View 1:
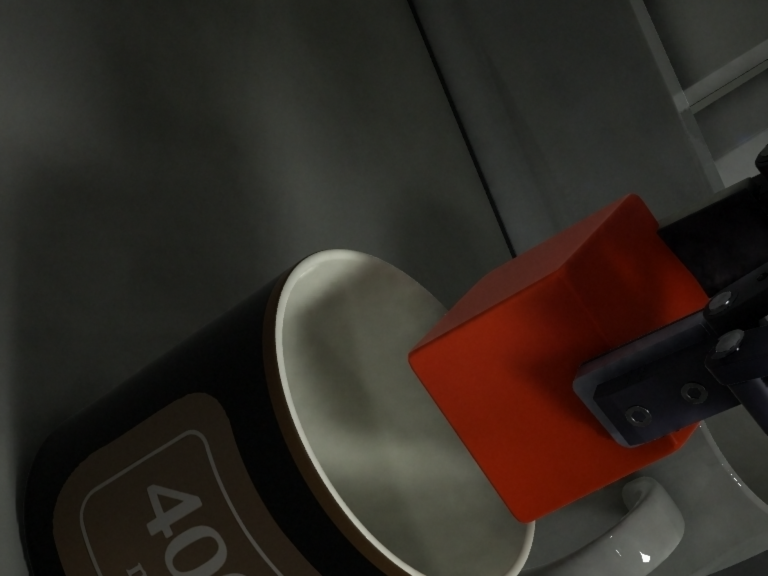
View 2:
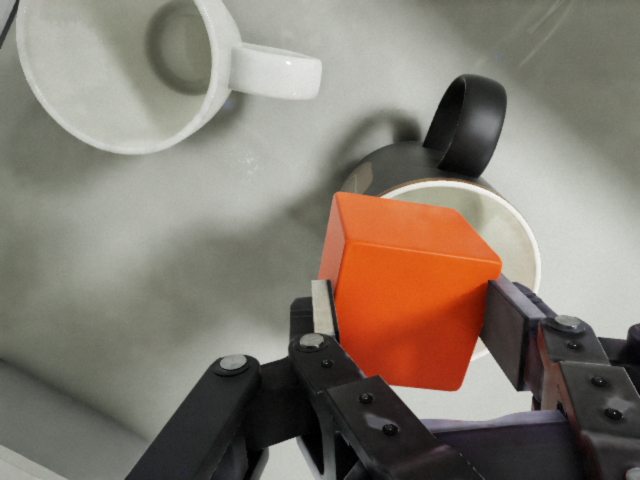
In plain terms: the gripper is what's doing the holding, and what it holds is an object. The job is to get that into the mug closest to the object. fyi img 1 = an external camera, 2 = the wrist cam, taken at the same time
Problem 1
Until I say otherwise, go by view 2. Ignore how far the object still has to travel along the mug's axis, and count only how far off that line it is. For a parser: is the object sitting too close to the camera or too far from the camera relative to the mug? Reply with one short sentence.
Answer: It is too close to the camera.

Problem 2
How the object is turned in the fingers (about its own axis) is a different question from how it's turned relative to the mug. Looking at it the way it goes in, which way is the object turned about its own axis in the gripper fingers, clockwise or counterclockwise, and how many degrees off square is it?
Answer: 13.0° clockwise

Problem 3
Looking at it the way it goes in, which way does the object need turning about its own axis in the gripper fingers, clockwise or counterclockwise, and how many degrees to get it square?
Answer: 13.0° counterclockwise

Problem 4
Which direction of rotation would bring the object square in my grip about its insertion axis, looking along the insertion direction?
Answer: Counterclockwise

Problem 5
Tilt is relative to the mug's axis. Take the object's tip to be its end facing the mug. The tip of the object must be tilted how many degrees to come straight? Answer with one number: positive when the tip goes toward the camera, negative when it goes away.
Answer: -2.1°

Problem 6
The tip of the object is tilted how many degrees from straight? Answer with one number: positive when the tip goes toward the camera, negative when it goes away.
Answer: +2.1°

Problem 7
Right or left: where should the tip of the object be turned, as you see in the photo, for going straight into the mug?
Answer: right

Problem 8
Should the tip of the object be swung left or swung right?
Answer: It should be swung right.

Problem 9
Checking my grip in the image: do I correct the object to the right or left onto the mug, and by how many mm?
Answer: Right, 16.9 mm

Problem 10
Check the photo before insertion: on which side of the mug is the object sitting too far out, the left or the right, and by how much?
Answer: The left, 16.9 mm
